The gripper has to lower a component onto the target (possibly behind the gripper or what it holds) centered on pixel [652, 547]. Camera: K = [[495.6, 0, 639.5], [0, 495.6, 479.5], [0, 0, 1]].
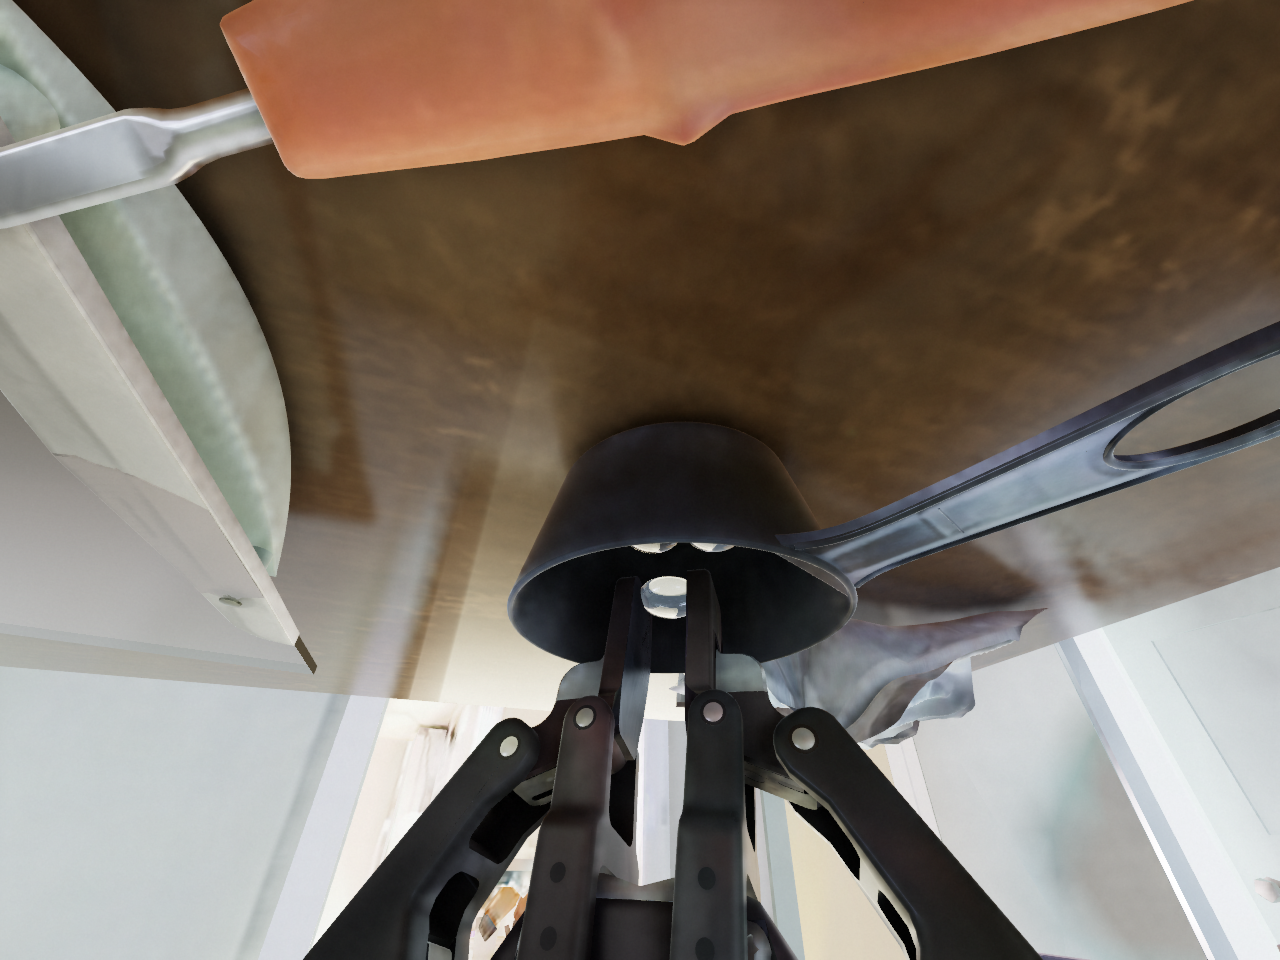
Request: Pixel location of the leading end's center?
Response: [669, 586]

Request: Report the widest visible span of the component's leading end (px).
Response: 57

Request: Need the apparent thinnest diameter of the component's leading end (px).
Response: 25

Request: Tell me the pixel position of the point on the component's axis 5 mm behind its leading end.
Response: [669, 601]

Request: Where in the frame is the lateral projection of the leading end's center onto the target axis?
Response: [652, 583]

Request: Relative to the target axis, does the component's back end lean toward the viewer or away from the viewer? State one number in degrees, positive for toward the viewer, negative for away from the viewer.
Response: 1

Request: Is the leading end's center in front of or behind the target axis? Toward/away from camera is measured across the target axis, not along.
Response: Behind
